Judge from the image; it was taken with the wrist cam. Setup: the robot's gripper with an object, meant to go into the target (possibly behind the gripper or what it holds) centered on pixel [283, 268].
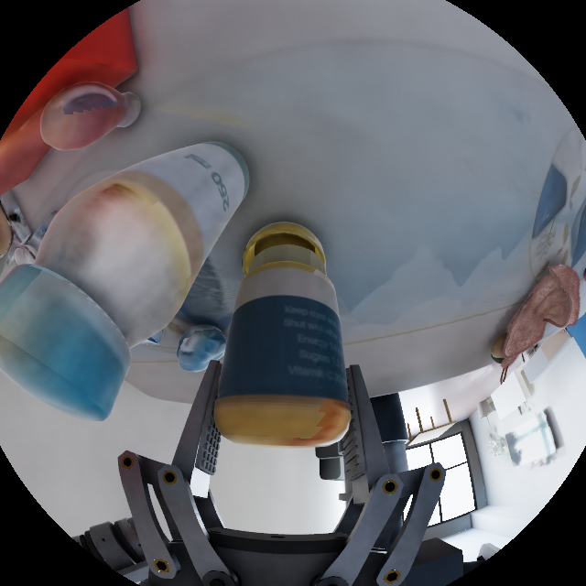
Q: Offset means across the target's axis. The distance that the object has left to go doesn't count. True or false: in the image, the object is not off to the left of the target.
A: True
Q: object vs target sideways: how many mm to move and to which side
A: 3 mm, left
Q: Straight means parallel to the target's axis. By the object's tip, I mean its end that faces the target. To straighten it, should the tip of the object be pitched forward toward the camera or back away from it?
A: The tip should be pitched back away from the camera.
